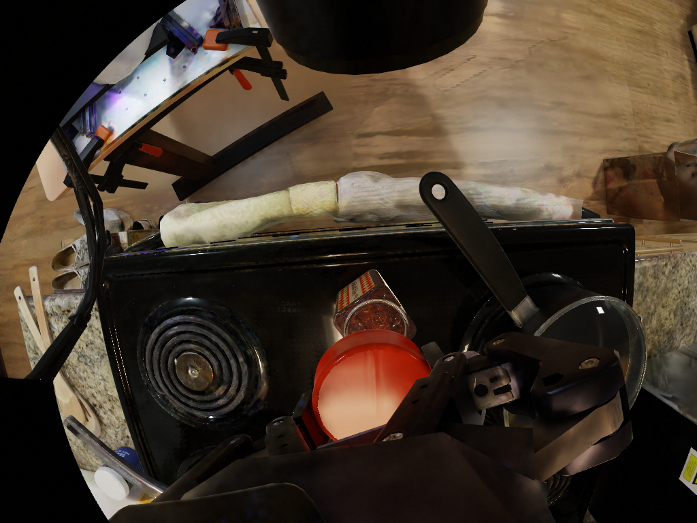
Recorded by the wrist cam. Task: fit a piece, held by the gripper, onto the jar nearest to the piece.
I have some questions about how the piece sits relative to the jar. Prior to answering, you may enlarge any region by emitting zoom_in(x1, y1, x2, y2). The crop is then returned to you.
zoom_in(270, 250, 520, 500)
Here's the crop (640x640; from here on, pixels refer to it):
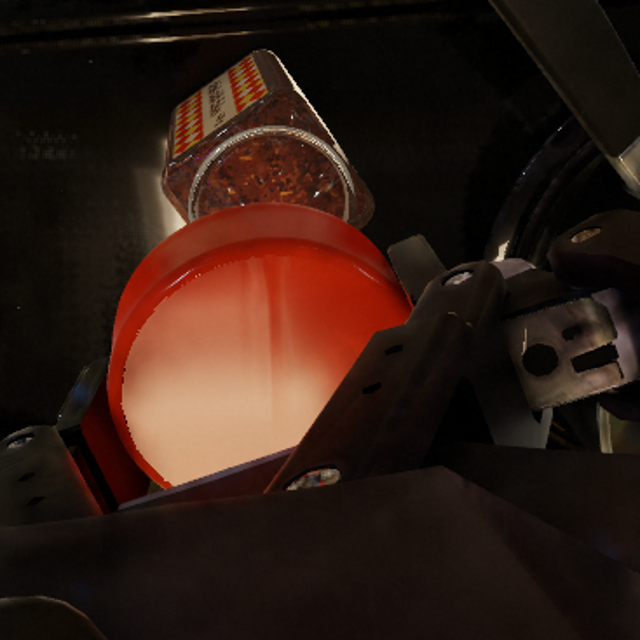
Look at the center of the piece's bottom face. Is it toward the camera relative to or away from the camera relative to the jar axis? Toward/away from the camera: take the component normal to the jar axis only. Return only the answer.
Toward
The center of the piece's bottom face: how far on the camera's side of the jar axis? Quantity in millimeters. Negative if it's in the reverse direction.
+14
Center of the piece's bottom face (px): (261, 340)
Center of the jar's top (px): (277, 227)
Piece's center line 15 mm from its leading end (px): (267, 375)
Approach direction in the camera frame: [0.00, -0.11, 0.99]
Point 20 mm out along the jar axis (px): (283, 250)
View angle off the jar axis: 19 degrees
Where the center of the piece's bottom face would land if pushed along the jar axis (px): (238, 191)
